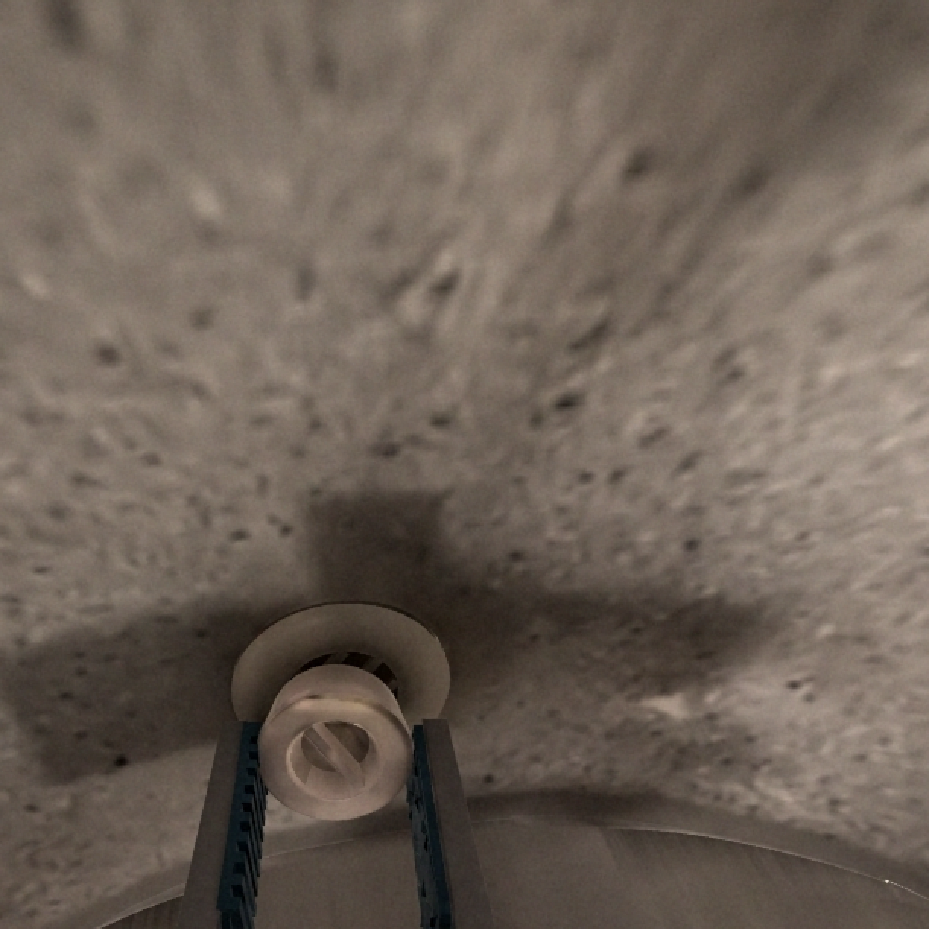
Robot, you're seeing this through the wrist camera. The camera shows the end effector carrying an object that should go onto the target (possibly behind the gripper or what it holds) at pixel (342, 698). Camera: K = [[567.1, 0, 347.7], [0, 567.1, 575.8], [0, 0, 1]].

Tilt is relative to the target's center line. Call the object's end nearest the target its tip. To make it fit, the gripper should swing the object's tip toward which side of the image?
Left
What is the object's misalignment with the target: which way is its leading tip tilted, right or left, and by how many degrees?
Right, 3 degrees
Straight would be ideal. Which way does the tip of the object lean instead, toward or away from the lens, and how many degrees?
Away from the lens, 11°
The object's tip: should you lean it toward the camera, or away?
toward
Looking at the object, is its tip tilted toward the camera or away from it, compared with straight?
away
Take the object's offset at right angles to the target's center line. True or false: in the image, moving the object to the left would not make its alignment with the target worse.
False
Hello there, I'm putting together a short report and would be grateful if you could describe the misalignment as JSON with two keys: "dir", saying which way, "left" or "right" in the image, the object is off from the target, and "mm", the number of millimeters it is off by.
{"dir": "left", "mm": 2.4}
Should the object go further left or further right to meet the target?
right
